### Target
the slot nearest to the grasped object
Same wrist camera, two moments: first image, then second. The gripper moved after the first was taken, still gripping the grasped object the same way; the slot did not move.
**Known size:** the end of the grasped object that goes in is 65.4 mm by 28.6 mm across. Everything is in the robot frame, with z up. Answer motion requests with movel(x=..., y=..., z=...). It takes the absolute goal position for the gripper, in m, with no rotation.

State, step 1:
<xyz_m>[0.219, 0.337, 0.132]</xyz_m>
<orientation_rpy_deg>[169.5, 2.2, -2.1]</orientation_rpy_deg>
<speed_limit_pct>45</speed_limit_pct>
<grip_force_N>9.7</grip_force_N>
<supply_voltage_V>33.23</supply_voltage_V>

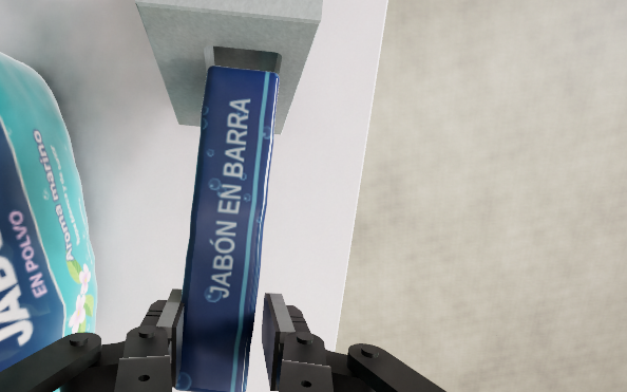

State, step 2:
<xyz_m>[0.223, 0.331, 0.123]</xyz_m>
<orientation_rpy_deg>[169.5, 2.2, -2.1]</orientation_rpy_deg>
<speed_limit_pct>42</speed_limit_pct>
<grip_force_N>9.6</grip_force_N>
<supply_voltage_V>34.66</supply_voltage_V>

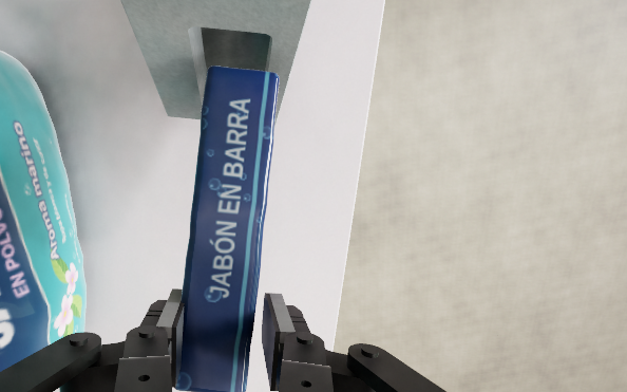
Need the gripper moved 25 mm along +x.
movel(x=0.248, y=0.331, z=0.123)
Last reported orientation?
[169.5, 2.2, -2.1]
